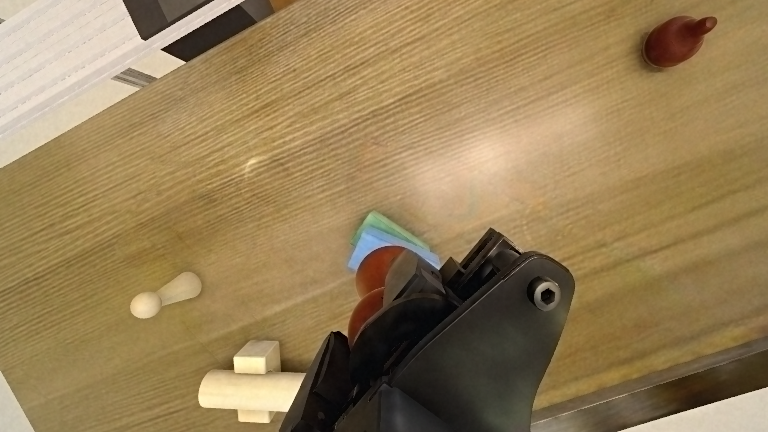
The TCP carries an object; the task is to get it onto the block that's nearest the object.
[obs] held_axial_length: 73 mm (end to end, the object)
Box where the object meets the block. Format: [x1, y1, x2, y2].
[300, 170, 500, 370]
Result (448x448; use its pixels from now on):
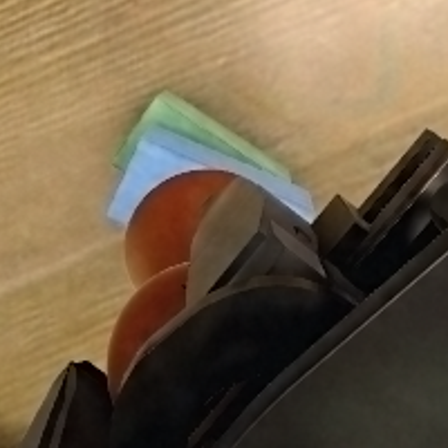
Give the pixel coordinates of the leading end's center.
[208, 249]
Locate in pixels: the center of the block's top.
[208, 216]
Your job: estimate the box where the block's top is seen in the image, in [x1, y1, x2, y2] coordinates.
[102, 135, 317, 296]
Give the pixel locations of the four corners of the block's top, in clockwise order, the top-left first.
[136, 135], [317, 212], [279, 296], [102, 219]
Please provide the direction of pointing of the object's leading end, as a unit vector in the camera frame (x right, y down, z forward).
[0.03, -0.12, 0.99]
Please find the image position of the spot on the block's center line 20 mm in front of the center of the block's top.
[203, 235]
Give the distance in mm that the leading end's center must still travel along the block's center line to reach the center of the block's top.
53 mm
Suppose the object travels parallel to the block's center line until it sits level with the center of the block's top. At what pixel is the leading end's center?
[220, 195]
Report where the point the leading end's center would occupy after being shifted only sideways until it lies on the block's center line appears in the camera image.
[193, 275]
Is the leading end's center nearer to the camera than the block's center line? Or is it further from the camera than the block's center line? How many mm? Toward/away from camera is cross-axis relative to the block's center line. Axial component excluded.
nearer, 7 mm
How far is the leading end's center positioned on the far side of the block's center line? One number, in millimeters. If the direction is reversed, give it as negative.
-7
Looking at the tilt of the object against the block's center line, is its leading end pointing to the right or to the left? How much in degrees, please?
left, 4°
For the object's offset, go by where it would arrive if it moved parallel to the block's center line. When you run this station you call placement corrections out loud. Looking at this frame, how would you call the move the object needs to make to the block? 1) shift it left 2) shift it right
1
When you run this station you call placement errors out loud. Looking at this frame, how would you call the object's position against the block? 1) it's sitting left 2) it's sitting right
2
